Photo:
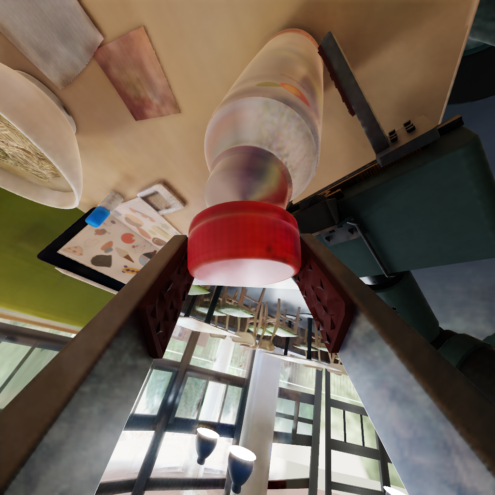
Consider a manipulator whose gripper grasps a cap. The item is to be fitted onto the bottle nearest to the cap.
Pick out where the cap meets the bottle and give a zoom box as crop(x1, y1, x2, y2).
crop(200, 130, 410, 340)
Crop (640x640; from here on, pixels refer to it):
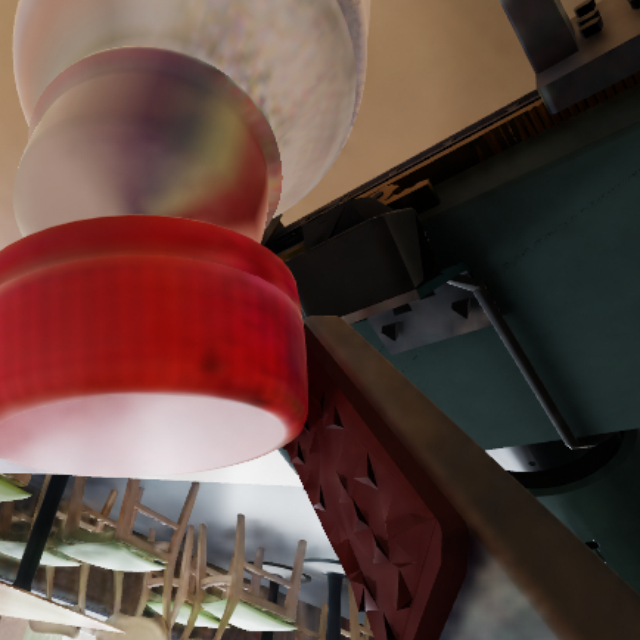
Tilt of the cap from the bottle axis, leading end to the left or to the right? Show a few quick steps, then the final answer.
Leading end at (133, 315)
10 mm back along its center line: (135, 387)
If it were straight, that would be at (113, 380)
The difference has a component of 23.2 px to the right
At about 8.27 px/mm, that's 23.2 / 8.27 = 2.8 mm
Its rear end leans asin(2.8 / 10) = 16° that way, so its leading end points to the left
=> Left
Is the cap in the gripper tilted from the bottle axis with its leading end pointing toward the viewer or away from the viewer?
Toward
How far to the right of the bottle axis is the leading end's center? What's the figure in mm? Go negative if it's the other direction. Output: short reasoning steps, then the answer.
Leading end at (133, 315), bottle at (131, 236)
Gap along the axis ≈ 13.7 mm
Pushed straight on, it lands at (156, 240)
Its miss has a component of 25.1 px to the right
Scale that way ≈ 7.01 px/mm
Offset = 25.1 / 7.01 = 3.6 mm
=> 3.6
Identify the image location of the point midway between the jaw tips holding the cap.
(134, 378)
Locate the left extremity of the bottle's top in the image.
(10, 194)
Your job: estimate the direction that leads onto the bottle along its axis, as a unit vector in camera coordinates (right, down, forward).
[0.23, -0.82, 0.53]
